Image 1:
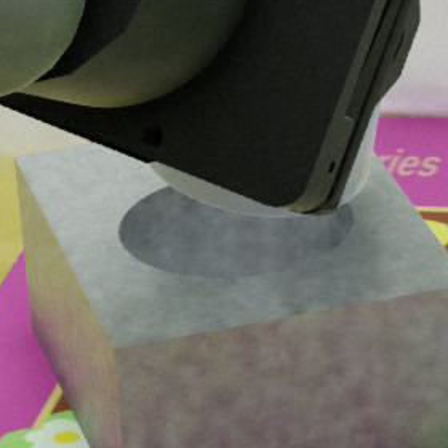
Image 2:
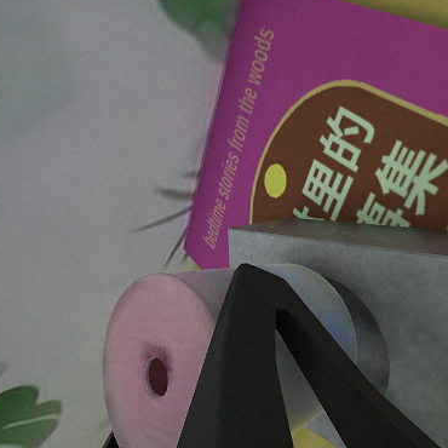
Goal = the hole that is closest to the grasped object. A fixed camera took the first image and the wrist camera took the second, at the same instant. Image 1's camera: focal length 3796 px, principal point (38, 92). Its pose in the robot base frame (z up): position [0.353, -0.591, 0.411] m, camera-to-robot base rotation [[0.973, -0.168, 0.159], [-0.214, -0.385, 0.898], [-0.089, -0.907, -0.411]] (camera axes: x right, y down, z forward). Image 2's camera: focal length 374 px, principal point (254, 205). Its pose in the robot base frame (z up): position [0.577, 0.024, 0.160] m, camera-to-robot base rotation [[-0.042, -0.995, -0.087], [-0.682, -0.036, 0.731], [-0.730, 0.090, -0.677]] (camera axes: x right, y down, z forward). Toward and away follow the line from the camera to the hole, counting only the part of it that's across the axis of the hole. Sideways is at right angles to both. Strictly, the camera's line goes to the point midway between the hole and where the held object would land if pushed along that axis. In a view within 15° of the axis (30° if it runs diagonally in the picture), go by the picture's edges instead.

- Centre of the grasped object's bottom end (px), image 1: (252, 159)
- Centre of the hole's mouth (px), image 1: (236, 223)
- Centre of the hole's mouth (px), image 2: (323, 344)
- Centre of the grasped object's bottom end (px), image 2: (291, 335)
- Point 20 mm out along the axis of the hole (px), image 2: (285, 365)
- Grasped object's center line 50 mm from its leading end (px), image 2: (173, 372)
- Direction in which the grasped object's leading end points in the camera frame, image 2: [0.63, 0.09, 0.77]
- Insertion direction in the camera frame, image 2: [0.73, -0.09, 0.68]
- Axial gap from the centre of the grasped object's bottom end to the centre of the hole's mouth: 11.7 mm
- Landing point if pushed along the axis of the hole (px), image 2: (312, 325)
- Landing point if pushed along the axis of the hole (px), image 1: (256, 209)
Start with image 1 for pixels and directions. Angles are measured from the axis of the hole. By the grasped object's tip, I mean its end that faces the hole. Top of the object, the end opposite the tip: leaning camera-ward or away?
Camera-ward
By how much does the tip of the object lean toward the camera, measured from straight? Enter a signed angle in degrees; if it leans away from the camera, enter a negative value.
-5°
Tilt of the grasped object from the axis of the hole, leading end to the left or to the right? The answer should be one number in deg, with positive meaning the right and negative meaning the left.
-12
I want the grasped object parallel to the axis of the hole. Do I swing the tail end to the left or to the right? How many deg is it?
Left, 12 degrees
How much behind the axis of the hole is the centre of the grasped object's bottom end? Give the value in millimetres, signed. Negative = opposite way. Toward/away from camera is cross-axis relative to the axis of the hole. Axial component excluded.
5.9
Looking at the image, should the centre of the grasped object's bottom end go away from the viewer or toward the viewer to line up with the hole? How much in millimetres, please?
Toward, 5.9 mm
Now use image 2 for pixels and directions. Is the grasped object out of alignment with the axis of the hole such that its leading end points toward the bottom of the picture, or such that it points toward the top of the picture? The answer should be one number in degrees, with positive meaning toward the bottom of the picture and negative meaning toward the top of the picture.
4
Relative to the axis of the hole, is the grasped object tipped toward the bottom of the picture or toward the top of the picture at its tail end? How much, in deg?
Up, 4 degrees
